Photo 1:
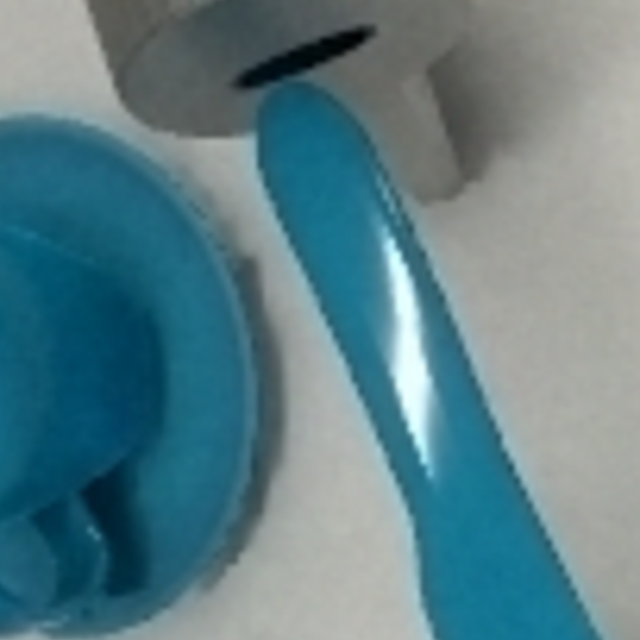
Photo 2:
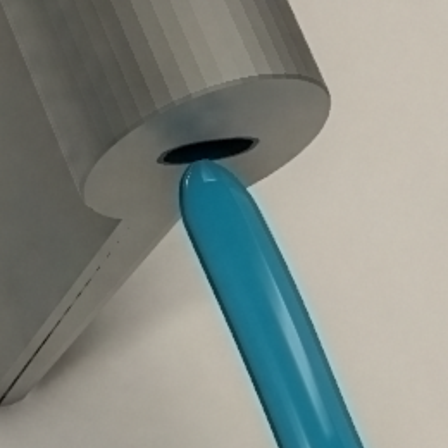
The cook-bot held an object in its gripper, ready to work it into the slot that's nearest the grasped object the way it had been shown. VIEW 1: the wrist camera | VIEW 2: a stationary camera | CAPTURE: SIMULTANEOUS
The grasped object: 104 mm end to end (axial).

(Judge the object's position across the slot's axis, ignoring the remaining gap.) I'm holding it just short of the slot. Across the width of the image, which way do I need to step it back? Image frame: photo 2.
To the right.
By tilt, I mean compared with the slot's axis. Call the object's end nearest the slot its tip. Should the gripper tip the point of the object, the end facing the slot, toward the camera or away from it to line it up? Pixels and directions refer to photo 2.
Away from it
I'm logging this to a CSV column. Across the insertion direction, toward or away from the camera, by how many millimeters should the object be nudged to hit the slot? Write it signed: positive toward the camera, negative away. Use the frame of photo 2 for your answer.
-2.2
